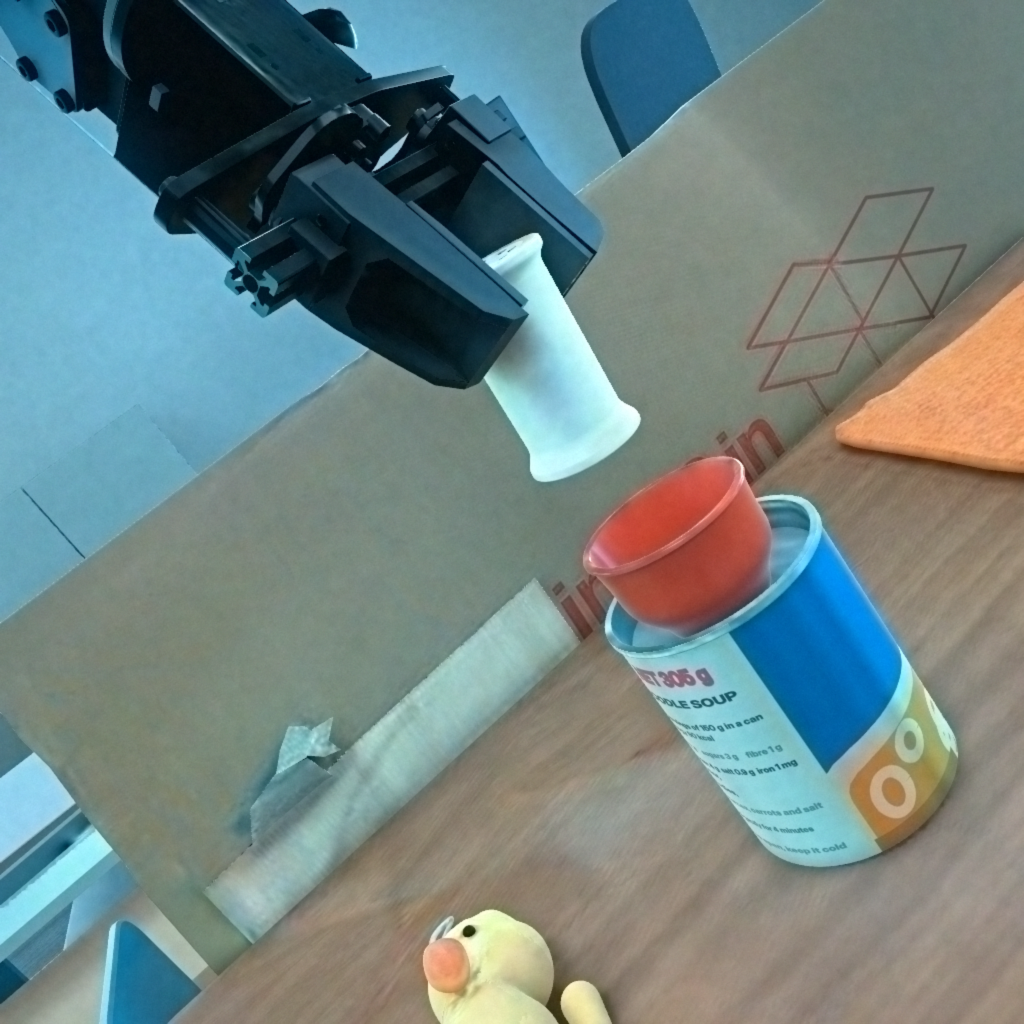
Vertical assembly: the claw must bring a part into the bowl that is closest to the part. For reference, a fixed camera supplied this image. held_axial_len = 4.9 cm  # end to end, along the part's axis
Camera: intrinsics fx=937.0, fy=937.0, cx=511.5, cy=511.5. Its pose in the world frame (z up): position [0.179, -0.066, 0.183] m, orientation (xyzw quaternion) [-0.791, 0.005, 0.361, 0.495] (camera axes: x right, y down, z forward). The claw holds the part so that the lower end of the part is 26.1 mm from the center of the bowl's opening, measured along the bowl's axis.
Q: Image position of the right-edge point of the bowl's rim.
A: (730, 463)
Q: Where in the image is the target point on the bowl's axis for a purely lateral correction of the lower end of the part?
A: (602, 429)
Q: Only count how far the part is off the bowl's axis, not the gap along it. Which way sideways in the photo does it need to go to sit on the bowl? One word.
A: right
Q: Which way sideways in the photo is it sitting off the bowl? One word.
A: left
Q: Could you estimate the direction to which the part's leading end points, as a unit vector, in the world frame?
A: [-0.10, 0.03, -0.99]
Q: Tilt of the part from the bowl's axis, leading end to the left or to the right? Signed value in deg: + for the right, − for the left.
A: -4
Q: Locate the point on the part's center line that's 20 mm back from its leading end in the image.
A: (545, 376)
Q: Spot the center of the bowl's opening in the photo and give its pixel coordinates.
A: (659, 511)
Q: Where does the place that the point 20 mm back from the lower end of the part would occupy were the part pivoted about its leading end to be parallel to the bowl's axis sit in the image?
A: (539, 379)
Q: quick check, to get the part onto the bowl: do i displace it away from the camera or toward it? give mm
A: away from the camera, 5.8 mm
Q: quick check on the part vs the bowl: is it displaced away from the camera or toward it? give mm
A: toward the camera, 5.8 mm
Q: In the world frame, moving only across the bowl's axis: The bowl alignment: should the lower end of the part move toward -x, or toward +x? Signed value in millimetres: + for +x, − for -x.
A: 2.1
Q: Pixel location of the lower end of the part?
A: (586, 446)
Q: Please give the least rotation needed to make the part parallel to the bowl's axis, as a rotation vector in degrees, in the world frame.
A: [-2, -6, 0]
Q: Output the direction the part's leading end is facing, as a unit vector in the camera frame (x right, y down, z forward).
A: [0.51, 0.80, 0.33]
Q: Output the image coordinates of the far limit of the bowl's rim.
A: (643, 490)
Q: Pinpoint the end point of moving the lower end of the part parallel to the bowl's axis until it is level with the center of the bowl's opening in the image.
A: (645, 530)
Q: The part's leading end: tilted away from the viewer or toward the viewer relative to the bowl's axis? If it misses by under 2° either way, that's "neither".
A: away
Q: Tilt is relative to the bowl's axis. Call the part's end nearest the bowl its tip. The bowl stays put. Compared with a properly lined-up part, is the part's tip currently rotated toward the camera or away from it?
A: The tip is rotated 4° away from the camera.
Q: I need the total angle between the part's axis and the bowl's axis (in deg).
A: 6°
